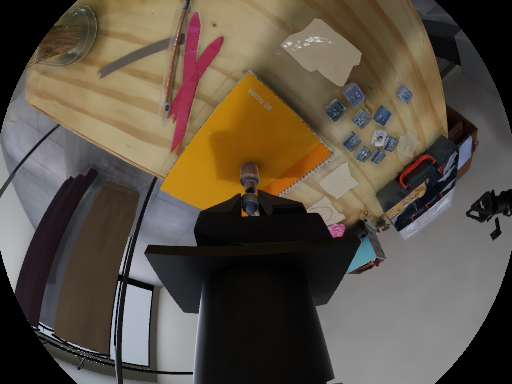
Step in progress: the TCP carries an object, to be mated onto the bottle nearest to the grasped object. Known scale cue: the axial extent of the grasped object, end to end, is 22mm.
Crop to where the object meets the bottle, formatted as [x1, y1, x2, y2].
[200, 160, 300, 260]
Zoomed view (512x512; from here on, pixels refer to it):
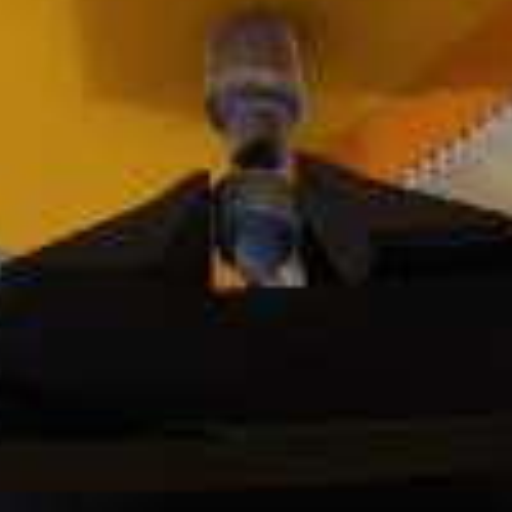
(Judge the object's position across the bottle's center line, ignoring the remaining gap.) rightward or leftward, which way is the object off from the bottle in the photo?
leftward
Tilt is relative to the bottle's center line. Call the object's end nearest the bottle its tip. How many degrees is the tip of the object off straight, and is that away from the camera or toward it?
12°, away from the camera
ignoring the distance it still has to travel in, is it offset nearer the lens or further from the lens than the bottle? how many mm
nearer the lens, 3.9 mm
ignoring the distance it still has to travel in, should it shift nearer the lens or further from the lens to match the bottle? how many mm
further from the lens, 3.9 mm
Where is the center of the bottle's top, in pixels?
(259, 159)
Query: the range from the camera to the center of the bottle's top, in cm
19.2 cm
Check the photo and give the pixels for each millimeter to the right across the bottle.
4.8
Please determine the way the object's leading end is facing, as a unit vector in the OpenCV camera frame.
[-0.08, -0.55, 0.83]
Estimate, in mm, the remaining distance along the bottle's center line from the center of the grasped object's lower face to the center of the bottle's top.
15.0 mm
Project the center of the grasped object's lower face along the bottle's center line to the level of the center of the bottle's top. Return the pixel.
(246, 147)
